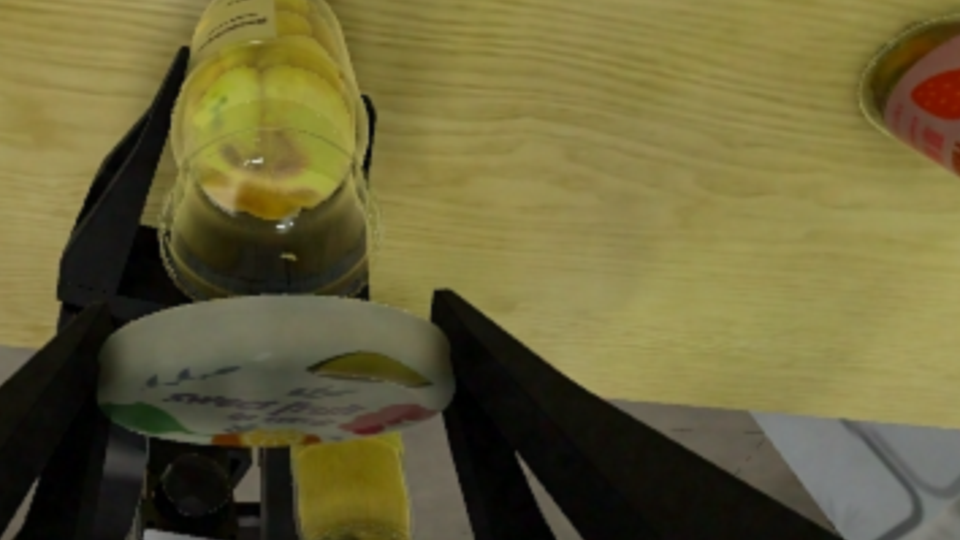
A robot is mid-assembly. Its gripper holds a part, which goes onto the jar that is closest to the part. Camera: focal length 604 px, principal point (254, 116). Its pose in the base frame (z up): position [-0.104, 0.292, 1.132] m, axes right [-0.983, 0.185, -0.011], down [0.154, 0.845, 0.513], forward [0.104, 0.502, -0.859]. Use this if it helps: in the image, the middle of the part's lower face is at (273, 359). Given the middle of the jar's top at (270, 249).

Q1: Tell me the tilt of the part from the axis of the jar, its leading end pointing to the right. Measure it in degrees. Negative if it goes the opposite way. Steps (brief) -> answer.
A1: Leading end at (273, 359)
10 mm back along its center line: (276, 422)
If it were straight, that would be at (274, 412)
The difference has a component of 1.0 px to the right
At about 6.17 px/mm, that's 1.0 / 6.17 = 0.2 mm
Its rear end leans asin(0.2 / 10) = 1° that way, so its leading end points to the left
Final answer: -1

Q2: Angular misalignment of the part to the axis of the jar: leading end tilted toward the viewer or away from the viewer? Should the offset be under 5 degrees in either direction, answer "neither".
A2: toward

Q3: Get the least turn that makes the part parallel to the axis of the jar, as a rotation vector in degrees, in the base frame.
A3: [21, -2, 0]

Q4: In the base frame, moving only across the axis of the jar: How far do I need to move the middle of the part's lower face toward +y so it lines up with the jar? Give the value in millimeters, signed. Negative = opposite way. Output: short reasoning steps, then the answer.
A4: Move to the right ≈ -0.2 mm, along [-0.99, 0.16, 0.00]
Move away from the viewer ≈ 11.6 mm, along [0.16, 0.99, 0.00]
y: -0.2 × 0.16 + 11.6 × 0.99 = 11.5 mm
Final answer: 11.5

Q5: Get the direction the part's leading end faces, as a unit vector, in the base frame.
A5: [-0.04, -0.36, -0.93]

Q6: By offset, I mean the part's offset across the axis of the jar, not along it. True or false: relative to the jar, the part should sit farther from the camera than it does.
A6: True

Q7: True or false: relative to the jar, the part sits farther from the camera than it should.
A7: False
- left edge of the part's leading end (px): (103, 363)
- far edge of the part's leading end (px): (273, 401)
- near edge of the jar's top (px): (269, 157)
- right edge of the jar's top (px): (383, 248)
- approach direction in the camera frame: [0.01, -0.51, 0.86]
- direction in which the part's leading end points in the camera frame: [-0.02, -0.79, 0.62]
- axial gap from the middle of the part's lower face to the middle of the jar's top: 39.5 mm
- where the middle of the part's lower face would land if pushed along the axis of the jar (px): (271, 212)
